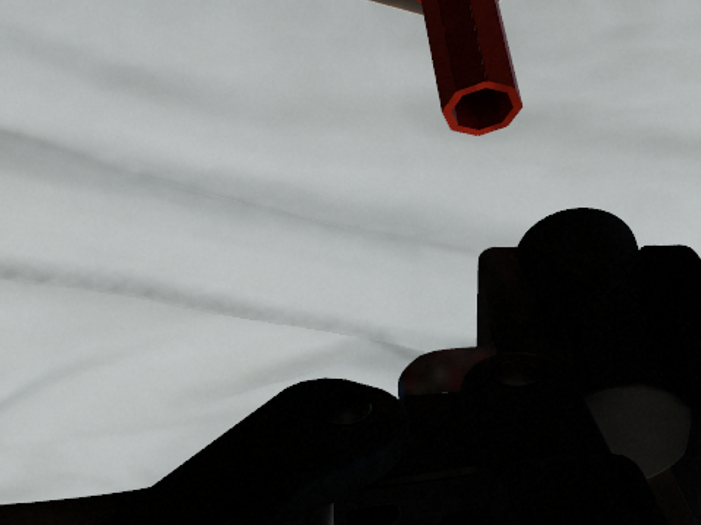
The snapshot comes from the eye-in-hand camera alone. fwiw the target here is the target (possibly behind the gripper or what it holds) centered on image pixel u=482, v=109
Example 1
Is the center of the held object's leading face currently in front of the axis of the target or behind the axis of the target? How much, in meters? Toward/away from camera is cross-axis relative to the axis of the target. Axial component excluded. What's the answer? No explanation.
In front, 0.0031 m
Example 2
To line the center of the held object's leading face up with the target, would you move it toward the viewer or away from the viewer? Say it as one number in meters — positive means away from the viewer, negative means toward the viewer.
0.0031
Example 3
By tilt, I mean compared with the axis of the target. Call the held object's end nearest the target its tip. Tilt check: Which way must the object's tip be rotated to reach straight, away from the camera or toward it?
The tip must be rotated 18° toward the camera.
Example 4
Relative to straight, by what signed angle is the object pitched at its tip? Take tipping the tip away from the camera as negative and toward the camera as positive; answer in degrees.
-18°
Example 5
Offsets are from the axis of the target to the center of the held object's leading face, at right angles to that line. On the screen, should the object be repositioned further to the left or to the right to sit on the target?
It should be repositioned further to the left.
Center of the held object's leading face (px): (575, 256)
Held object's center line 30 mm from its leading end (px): (614, 408)
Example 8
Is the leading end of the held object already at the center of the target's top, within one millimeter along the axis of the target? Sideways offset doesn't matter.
No
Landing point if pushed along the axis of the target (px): (532, 83)
